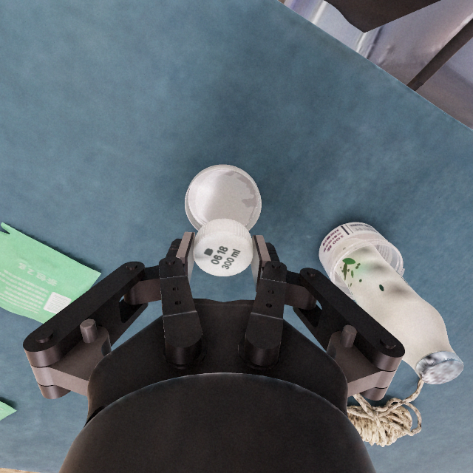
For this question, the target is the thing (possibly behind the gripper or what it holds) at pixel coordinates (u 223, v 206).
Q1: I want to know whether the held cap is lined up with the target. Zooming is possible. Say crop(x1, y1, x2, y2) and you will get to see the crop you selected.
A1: crop(150, 160, 300, 310)
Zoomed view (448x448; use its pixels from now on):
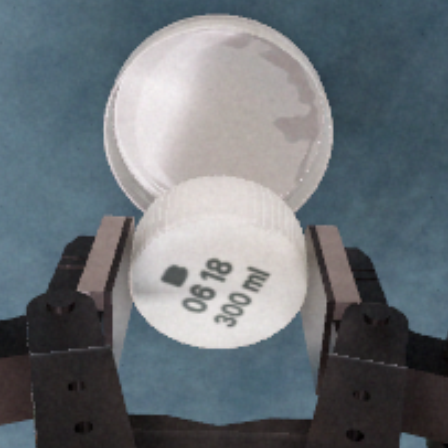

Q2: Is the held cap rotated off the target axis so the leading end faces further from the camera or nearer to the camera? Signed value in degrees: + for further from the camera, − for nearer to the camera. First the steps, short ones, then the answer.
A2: Leading end at (219, 241)
10 mm back along its center line: (219, 268)
If it were straight, that would be at (219, 263)
The difference has a component of 5.9 px further from the camera
At about 3.69 px/mm, that's 5.9 / 3.69 = 1.6 mm
Its back end leans asin(1.6 / 10) = 9° that way, so its leading end points nearer to the camera
So: -9

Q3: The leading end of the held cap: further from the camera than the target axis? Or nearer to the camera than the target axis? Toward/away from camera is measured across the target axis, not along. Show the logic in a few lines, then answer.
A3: Leading end at (219, 241), target at (218, 139)
Gap along the axis ≈ 26.7 mm
Pushed straight in, it lands at (220, 192)
Its miss has a component of 52.8 px further from the camera
Scale that way ≈ 3.43 px/mm
Offset = 52.8 / 3.43 = 15.4 mm
So: Further

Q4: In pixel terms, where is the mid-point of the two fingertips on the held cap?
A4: (218, 267)

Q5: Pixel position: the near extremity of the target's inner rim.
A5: (220, 28)

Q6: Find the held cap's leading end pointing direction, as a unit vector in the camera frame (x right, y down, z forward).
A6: [-0.02, -0.62, 0.79]

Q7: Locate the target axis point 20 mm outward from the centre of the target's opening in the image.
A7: (218, 171)
